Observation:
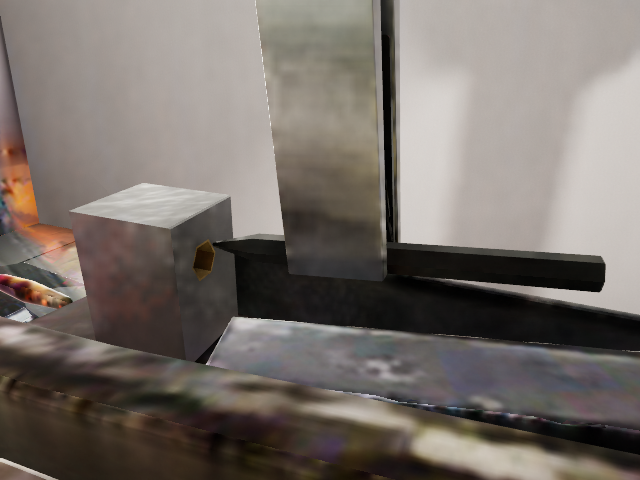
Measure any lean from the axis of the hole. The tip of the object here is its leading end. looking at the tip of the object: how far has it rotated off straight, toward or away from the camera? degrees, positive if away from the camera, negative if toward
+2°
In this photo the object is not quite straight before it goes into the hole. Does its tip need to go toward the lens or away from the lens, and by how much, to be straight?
Toward the lens, 2°
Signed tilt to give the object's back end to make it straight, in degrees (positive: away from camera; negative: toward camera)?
+2°
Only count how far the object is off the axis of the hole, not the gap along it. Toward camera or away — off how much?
1.7 mm away from the camera.
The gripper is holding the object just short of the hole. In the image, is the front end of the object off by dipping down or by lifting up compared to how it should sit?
down
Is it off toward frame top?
Yes
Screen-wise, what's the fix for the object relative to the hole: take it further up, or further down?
Take it further down on the screen.
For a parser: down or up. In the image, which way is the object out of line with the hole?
up
